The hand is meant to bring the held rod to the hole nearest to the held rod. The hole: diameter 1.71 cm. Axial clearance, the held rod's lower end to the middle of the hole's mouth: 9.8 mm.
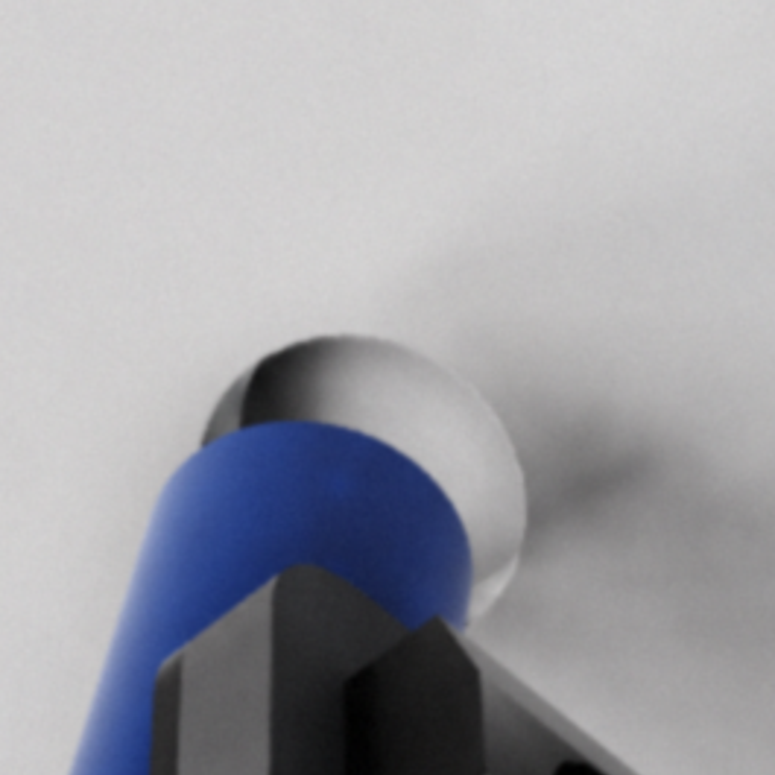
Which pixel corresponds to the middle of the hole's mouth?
(359, 498)

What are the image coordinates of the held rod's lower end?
(309, 559)

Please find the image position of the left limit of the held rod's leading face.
(146, 555)

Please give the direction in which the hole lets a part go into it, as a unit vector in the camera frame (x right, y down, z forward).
[0.26, -0.40, 0.88]

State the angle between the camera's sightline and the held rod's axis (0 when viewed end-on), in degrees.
32.8 degrees

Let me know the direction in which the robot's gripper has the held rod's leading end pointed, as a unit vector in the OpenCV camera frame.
[0.13, -0.56, 0.82]

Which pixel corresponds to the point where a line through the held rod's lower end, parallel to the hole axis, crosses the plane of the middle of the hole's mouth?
(360, 490)

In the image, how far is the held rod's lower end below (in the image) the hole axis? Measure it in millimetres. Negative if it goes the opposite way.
-0.4

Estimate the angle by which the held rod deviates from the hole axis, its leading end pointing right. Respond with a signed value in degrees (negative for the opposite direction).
-7.9

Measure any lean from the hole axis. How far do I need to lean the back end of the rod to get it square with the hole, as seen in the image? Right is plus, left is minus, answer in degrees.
-7.9°

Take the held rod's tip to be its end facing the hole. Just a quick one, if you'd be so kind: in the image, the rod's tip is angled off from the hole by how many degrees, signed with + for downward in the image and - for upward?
-10.0°

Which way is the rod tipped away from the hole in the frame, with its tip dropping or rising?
rising
